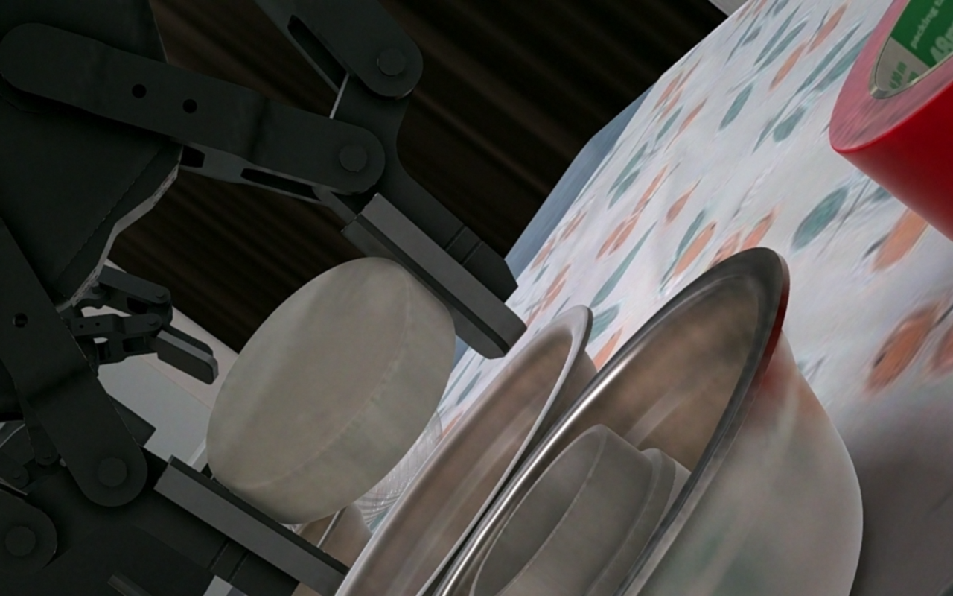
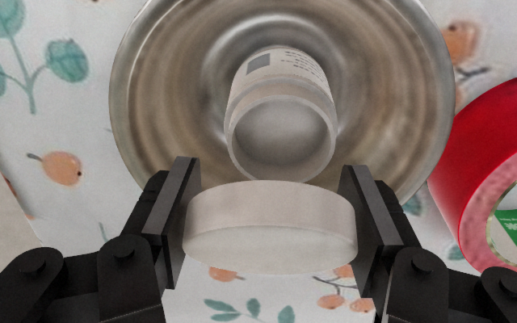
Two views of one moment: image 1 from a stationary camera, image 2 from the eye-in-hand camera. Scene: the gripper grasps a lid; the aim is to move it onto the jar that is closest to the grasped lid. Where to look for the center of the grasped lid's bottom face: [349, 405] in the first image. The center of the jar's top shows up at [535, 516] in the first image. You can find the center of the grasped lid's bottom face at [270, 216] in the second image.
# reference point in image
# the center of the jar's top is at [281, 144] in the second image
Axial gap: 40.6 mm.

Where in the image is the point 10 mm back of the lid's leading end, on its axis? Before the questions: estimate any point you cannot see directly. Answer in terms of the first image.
[313, 375]
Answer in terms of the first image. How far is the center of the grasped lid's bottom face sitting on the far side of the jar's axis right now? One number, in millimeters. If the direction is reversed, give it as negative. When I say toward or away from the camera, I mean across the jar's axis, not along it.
-1.2
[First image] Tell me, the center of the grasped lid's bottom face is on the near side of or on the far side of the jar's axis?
near side
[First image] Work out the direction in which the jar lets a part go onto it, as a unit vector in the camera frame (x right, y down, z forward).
[0.80, 0.60, 0.10]
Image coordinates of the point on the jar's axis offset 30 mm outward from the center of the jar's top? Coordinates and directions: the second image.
[282, 193]
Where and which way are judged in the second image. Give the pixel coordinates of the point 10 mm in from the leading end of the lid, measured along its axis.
[269, 247]
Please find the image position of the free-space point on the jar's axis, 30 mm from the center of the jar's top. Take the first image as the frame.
[407, 422]
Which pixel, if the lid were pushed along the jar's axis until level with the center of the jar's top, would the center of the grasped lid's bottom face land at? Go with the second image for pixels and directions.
[271, 146]
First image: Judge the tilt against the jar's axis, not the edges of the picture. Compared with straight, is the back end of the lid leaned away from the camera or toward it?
Toward the camera
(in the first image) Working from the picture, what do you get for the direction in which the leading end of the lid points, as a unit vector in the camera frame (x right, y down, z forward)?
[0.63, 0.58, 0.52]
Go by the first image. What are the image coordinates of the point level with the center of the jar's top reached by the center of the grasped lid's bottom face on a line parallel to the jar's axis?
[524, 533]
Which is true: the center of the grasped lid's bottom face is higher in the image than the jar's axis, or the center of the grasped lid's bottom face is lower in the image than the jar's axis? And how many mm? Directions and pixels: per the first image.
lower, 3.8 mm
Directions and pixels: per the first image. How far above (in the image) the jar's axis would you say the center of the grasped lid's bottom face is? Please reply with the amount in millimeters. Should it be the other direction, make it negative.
-3.8
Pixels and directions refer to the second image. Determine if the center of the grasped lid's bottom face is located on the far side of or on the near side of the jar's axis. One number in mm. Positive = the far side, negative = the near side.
0.5
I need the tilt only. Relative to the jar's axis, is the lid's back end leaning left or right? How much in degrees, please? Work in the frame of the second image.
left, 1 degree
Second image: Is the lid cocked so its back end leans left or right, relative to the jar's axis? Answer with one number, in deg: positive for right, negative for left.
-1
